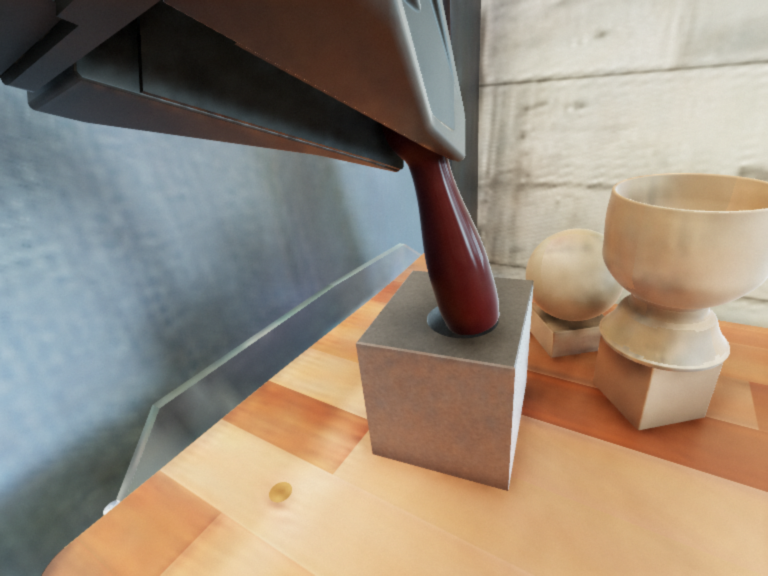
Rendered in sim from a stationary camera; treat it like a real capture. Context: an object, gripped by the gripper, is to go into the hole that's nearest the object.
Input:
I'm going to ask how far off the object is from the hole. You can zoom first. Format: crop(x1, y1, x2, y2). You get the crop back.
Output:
crop(370, 30, 750, 410)
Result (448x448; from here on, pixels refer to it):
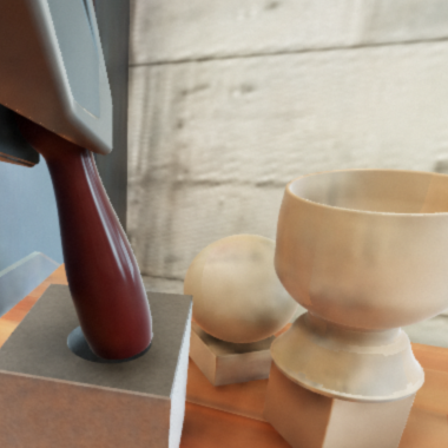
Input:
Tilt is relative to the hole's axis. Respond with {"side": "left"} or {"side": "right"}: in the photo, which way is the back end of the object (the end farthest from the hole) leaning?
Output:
{"side": "left"}
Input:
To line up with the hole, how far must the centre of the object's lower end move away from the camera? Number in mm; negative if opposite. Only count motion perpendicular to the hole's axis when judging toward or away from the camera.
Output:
+7.2
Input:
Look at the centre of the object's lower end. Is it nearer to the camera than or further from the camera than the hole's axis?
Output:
nearer
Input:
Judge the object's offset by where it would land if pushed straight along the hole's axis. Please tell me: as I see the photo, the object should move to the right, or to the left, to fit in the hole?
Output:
To the left
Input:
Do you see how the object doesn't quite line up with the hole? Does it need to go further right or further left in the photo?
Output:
It needs to go further left.
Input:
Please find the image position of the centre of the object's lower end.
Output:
[121, 342]
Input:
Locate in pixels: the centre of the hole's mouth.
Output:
[108, 340]
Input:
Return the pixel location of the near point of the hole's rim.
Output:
[108, 363]
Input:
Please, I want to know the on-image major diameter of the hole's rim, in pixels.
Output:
85 px
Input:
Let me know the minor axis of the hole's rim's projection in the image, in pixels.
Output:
44 px
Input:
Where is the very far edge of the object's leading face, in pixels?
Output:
[120, 326]
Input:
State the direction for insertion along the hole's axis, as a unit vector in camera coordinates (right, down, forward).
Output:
[0.10, 0.89, 0.45]
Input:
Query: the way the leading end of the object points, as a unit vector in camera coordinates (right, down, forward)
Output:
[0.32, 0.85, 0.42]
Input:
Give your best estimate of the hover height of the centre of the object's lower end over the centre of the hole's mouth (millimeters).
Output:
3.6 mm
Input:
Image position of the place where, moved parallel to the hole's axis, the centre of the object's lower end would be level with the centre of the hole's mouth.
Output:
[121, 353]
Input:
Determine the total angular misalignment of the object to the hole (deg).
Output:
13°
